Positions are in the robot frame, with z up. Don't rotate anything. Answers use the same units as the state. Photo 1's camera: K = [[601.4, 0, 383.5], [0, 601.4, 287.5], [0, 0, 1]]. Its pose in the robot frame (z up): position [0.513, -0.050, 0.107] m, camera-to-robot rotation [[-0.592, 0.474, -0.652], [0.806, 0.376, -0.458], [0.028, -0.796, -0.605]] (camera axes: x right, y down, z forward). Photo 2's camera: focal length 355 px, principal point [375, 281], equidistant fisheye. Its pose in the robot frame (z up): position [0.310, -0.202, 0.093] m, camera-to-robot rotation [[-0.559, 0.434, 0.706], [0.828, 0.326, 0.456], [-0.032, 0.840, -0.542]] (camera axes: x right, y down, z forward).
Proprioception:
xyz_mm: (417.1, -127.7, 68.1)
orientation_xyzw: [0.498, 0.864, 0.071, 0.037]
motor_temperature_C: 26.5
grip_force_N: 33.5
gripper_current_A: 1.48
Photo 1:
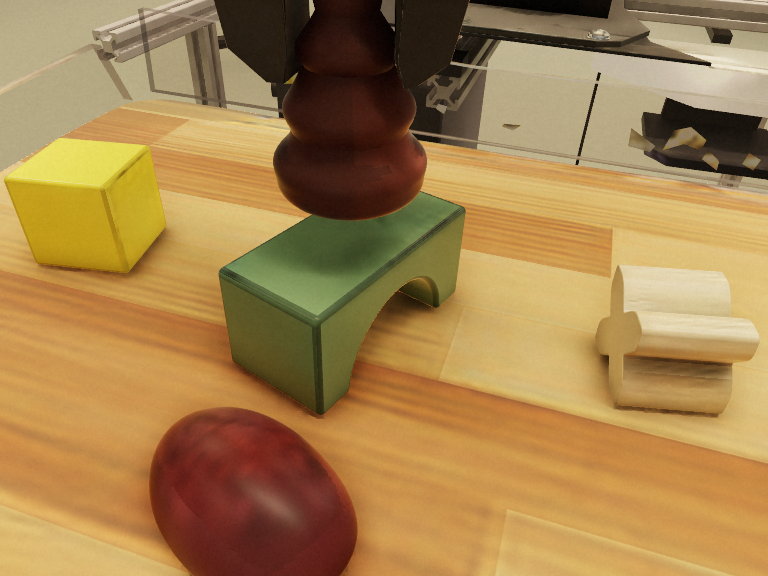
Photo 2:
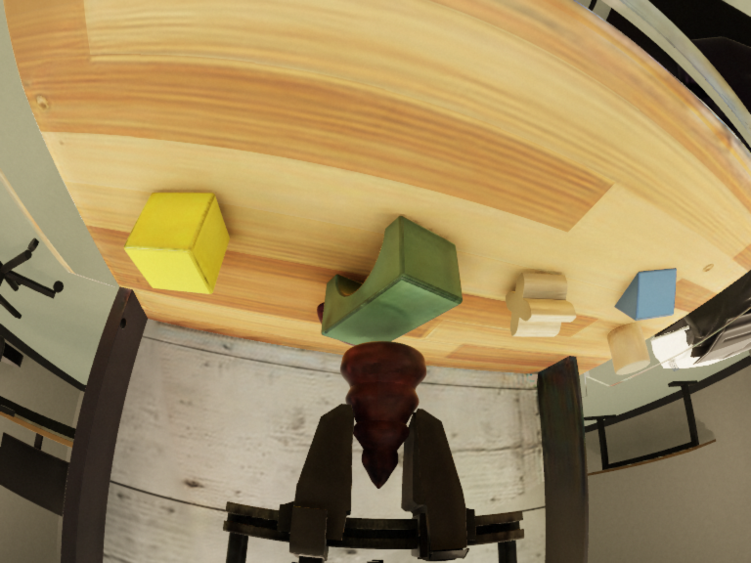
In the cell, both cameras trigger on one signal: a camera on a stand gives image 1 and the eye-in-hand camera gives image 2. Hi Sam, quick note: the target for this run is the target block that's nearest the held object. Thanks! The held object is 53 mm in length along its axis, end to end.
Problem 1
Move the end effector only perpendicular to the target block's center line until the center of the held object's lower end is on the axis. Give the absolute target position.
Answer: (415.2, -128.8, 68.1)
